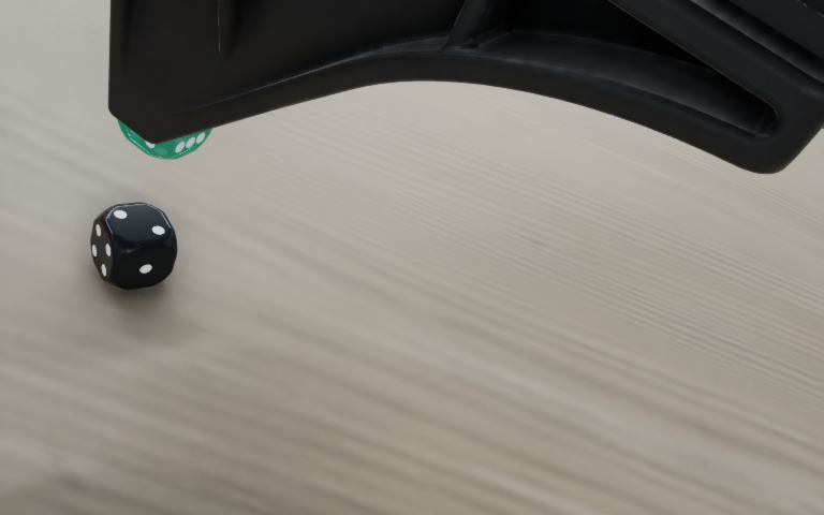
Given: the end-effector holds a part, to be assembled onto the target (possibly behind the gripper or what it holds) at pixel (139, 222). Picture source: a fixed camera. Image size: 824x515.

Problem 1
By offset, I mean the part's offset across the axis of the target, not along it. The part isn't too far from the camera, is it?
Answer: Yes, it is.

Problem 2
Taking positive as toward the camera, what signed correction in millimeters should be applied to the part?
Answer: +7.0 mm

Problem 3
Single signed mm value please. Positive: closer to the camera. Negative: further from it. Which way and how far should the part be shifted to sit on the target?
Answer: 7.0
